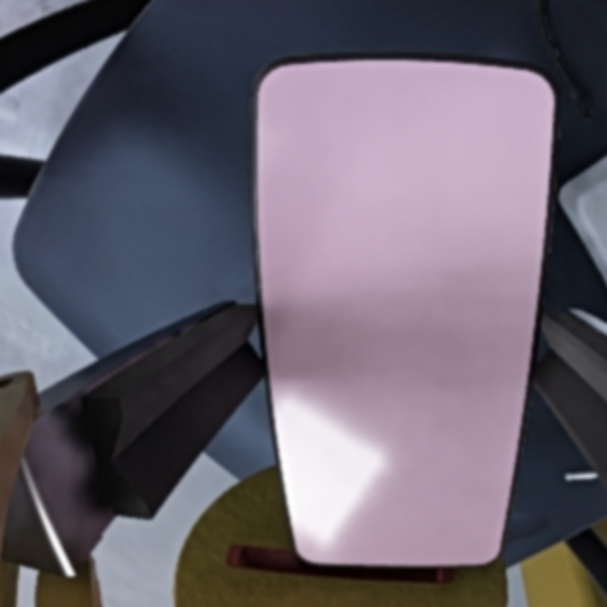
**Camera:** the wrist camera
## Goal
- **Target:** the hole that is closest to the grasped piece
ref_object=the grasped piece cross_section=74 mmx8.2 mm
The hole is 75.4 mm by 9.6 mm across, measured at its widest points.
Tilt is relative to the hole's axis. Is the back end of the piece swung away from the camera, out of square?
Yes
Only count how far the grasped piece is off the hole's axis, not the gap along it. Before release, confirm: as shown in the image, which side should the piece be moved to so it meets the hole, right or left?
Left
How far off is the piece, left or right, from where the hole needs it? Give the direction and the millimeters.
21.6 mm right
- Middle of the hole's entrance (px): (338, 566)
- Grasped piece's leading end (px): (398, 562)
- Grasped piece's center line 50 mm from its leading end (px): (397, 443)
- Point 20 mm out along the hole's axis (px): (335, 532)
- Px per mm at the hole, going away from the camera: 2.2
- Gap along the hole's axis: 4.2 mm
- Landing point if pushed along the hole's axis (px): (397, 568)
